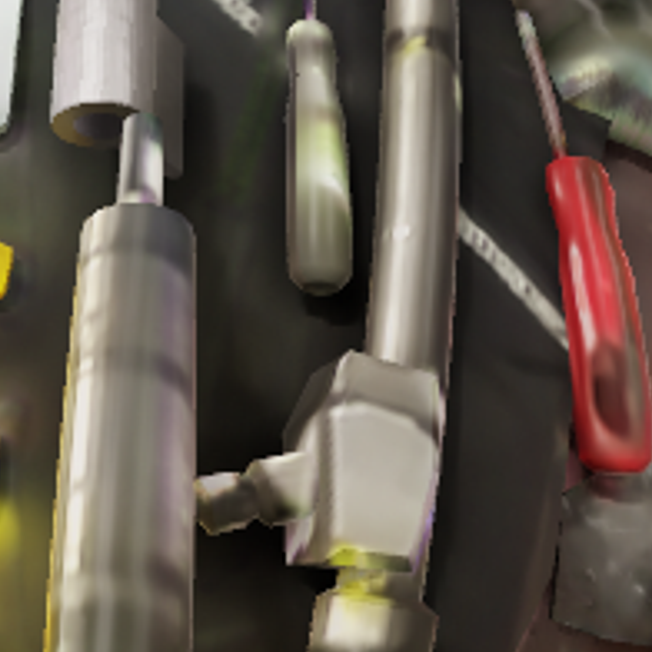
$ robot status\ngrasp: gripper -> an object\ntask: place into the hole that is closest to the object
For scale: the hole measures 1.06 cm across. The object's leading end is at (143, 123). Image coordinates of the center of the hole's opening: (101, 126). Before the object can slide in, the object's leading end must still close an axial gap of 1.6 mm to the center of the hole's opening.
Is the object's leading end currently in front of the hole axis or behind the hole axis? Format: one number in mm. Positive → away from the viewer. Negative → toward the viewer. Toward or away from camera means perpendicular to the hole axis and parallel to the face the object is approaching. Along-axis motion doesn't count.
-4
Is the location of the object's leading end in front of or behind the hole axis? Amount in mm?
4 mm in front
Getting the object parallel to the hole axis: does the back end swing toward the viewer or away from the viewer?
away
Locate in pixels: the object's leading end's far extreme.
(142, 136)
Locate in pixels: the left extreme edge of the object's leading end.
(123, 122)
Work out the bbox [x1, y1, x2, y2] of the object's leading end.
[123, 110, 163, 135]
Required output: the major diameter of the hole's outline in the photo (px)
57
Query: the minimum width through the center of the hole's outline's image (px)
26
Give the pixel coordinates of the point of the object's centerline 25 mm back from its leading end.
(138, 220)
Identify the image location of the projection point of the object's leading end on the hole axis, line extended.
(101, 132)
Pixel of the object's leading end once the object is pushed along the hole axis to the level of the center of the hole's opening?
(143, 116)
